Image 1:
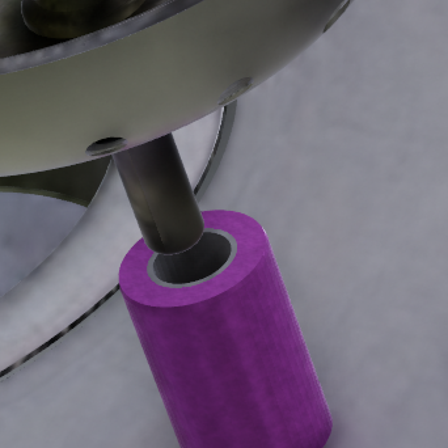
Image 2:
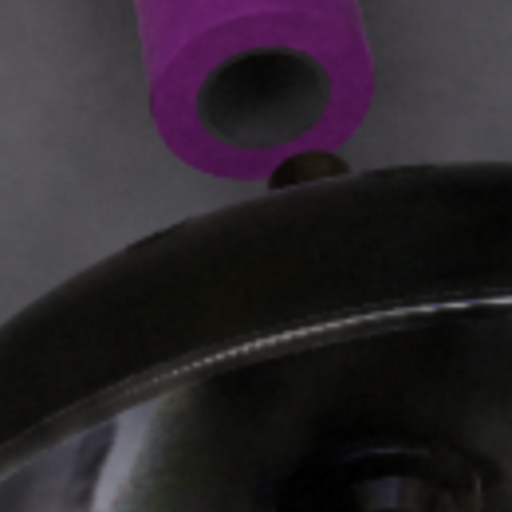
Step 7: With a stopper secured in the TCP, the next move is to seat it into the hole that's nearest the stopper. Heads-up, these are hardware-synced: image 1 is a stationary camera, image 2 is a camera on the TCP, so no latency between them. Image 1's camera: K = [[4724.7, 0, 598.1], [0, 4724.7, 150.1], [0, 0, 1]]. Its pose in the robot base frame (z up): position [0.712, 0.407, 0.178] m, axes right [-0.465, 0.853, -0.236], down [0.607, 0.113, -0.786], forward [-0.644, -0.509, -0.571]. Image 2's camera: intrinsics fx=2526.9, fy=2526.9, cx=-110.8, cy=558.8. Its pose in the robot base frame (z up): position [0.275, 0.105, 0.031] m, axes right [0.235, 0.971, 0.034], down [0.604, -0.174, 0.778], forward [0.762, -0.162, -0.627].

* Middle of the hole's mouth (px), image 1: [192, 257]
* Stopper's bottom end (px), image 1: [177, 240]
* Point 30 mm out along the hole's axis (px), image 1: [111, 38]
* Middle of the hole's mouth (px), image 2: [263, 98]
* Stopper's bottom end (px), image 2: [308, 175]
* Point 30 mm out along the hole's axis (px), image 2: [318, 387]
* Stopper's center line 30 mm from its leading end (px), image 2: [369, 474]
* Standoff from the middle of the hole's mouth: 5.6 mm
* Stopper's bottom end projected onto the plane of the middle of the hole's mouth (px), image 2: [298, 125]
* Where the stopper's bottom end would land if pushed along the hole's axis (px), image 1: [192, 280]

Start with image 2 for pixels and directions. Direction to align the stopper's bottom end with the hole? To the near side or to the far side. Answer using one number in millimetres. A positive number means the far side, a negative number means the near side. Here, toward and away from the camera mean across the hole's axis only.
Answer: -3.5

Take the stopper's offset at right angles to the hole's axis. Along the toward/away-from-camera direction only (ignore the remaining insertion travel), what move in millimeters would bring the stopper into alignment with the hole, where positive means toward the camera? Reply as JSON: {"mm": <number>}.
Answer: {"mm": 3.5}

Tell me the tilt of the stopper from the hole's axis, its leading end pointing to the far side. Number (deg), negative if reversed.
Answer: -0.2

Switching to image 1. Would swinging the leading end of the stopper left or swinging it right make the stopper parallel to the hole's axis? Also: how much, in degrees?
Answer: 0.0 degrees
